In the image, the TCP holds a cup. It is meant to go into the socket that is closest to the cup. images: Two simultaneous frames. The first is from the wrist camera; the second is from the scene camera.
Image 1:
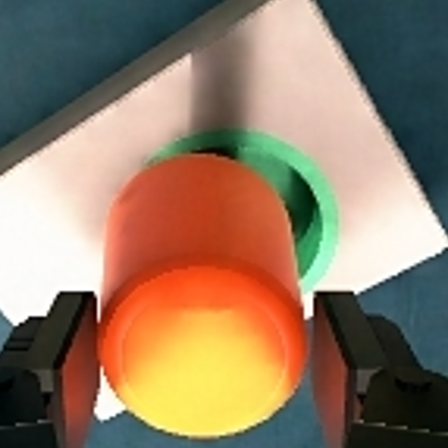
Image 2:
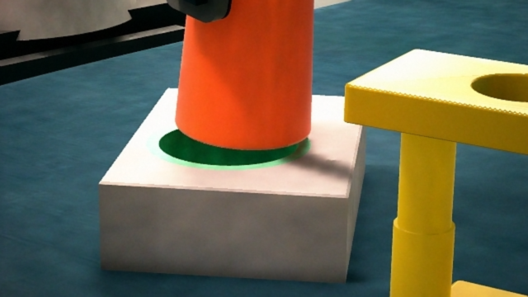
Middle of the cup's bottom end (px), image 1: (198, 242)
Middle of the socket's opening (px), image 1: (228, 232)
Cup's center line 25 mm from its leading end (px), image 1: (196, 289)
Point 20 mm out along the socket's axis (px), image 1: (229, 274)
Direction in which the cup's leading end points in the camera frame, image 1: [0.03, -0.43, 0.90]
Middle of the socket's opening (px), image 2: (228, 143)
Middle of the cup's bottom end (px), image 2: (243, 124)
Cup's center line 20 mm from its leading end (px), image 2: (246, 68)
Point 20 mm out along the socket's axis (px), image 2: (229, 84)
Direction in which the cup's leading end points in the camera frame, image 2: [-0.07, 0.93, 0.37]
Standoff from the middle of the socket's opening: 4.6 mm
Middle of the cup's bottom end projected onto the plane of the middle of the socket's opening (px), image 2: (242, 137)
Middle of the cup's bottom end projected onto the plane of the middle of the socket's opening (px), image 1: (198, 233)
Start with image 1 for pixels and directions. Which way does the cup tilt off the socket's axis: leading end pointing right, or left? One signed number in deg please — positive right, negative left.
-1
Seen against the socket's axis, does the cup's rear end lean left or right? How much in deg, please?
1° right
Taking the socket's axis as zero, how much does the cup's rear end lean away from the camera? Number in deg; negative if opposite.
-5
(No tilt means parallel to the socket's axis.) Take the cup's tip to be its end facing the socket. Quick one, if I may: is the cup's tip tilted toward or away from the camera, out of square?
Away
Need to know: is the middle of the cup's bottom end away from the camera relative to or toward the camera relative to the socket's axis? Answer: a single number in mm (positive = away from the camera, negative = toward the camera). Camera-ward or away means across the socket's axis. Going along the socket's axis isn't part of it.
0.3
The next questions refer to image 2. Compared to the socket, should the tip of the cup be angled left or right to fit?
Right.
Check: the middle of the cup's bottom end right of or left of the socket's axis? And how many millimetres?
4.7 mm right
